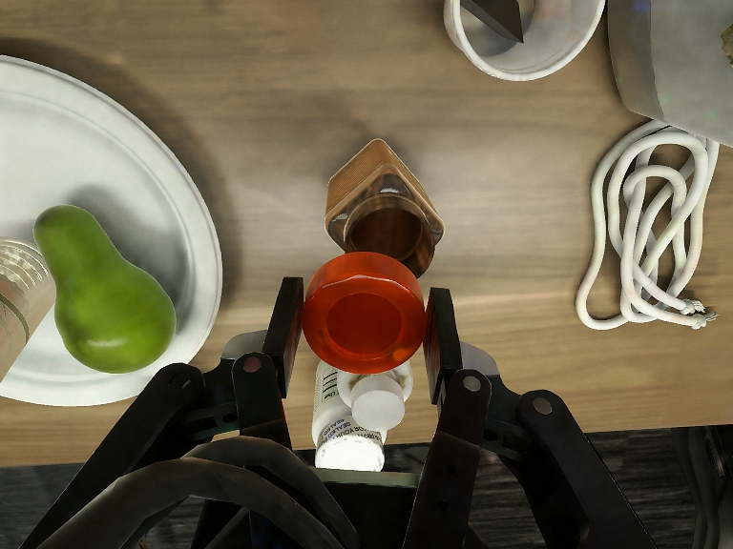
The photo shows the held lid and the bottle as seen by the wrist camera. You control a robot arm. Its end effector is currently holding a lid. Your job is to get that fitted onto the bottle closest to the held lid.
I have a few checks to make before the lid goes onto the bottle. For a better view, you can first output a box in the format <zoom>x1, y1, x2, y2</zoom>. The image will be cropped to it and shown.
<zoom>280, 140, 550, 410</zoom>
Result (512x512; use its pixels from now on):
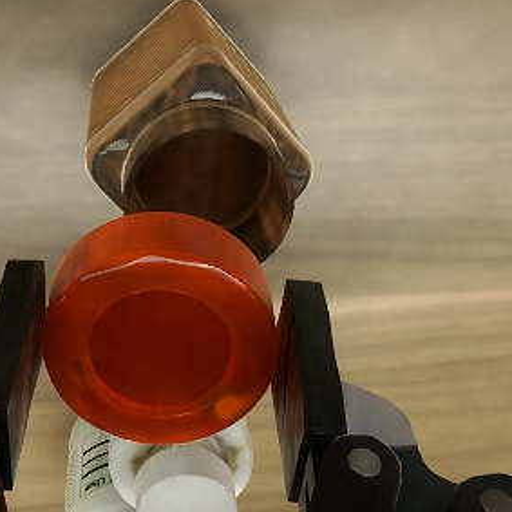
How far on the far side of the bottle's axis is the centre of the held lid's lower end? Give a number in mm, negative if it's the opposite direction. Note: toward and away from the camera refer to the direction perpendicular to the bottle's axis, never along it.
11.2
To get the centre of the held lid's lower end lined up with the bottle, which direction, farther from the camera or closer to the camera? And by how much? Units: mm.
11.2 mm closer
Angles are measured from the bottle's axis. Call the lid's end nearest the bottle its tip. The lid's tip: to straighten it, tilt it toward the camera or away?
Away, by 3°.
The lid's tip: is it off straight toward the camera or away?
Toward, by 3°.
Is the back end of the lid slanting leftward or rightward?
It slants leftward.
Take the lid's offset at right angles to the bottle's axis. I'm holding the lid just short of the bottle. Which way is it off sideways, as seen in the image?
Left.
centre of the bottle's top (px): x=209, y=205
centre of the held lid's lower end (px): x=161, y=311
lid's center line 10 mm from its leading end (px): x=160, y=339
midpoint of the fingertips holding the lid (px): x=162, y=296
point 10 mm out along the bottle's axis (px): x=213, y=223
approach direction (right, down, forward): [-0.04, -0.43, 0.90]
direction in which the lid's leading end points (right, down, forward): [0.01, -0.48, 0.87]
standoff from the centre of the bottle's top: 23.0 mm
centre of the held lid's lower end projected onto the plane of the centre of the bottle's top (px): x=156, y=260
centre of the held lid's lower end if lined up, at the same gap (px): x=219, y=250
